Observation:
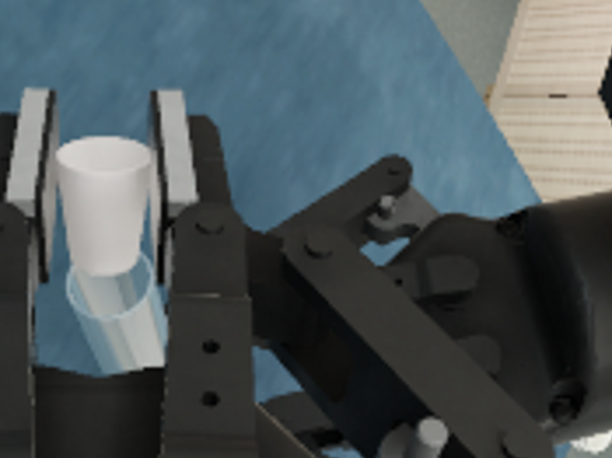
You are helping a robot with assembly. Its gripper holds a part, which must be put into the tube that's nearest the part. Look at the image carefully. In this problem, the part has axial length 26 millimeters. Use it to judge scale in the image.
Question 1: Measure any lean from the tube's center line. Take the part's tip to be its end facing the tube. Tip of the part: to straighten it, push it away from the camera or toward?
Away

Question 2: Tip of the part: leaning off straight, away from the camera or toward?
Toward

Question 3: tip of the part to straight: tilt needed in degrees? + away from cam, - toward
+26.3°

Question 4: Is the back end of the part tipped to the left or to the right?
right

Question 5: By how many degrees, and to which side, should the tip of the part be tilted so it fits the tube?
17.0° to the right

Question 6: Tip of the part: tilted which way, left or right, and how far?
17.0° to the left
